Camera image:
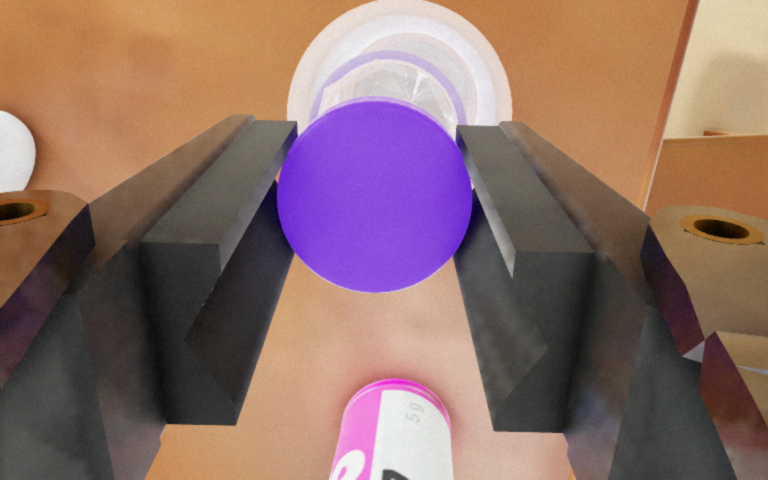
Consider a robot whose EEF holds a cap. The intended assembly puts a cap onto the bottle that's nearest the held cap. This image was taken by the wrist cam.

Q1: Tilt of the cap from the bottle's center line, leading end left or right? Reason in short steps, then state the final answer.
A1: Leading end at (375, 189)
10 mm back along its center line: (374, 200)
If it were straight, that would be at (370, 200)
The difference has a component of 3.8 px right
At about 6.12 px/mm, that's 3.8 / 6.12 = 0.6 mm
Its back end leans asin(0.6 / 10) = 3° that way, so its leading end points left
=> left
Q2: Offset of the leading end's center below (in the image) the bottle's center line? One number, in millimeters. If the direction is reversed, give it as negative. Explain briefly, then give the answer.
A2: Leading end at (375, 189), bottle at (384, 137)
Gap along the axis ≈ 3.9 mm
Pushed straight on, it lands at (377, 186)
Its miss has a component of 48.7 px down in the image
Scale that way ≈ 5.45 px/mm
Offset = 48.7 / 5.45 = 8.9 mm
=> 8.9
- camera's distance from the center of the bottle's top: 11.0 cm
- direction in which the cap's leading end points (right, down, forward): [0.00, -0.26, 0.97]
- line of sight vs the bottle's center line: 6°
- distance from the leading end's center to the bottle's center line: 9.0 mm
